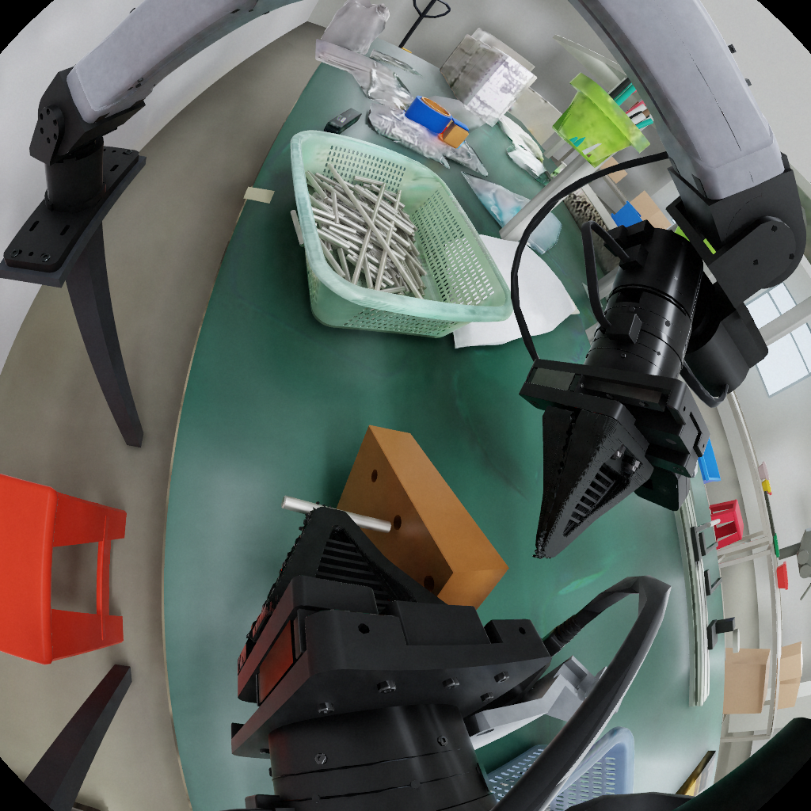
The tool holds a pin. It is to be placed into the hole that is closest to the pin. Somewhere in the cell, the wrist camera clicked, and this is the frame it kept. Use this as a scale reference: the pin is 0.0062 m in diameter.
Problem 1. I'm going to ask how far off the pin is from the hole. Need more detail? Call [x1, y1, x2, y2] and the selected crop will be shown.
[330, 470, 430, 570]
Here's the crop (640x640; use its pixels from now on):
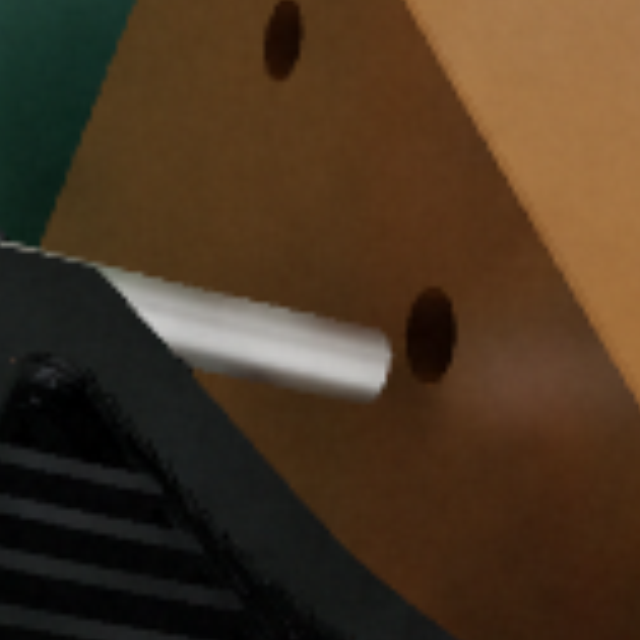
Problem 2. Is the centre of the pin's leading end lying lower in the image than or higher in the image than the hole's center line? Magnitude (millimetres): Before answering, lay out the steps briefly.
Leading end at (375, 367), hole at (430, 336)
Gap along the axis ≈ 3.7 mm
Pushed straight in, it lands at (416, 370)
Its miss has a component of 34.8 px down in the image
Scale that way ≈ 12.42 px/mm
Offset = 34.8 / 12.42 = 2.8 mm
Answer: Lower, 2.8 mm
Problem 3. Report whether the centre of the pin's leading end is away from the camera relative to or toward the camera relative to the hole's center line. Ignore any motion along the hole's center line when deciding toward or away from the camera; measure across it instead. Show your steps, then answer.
Leading end at (375, 367), hole at (430, 336)
Gap along the axis ≈ 3.7 mm
Pushed straight in, it lands at (416, 370)
Its miss has a component of 11.6 px away from the camera
Scale that way ≈ 6.22 px/mm
Offset = 11.6 / 6.22 = 1.9 mm
Answer: Away
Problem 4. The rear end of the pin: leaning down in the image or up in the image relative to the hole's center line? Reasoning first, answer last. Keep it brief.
Leading end at (375, 367)
10 mm back along its center line: (262, 343)
If it were straight, that would be at (260, 360)
The difference has a component of 16.8 px up in the image
At about 12.8 px/mm, that's 16.8 / 12.8 = 1.3 mm
Its rear end leans asin(1.3 / 10) = 7° that way, so its leading end points down in the image
Answer: Up
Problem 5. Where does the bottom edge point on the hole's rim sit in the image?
(427, 386)
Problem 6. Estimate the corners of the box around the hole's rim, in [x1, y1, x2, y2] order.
[405, 286, 455, 385]
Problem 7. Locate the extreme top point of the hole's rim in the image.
(433, 286)
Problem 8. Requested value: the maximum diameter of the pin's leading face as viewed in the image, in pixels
76 px
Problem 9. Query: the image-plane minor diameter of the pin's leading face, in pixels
37 px
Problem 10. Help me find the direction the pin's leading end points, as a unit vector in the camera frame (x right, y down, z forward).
[0.84, 0.33, 0.43]
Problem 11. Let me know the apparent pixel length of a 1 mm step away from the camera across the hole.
6.3
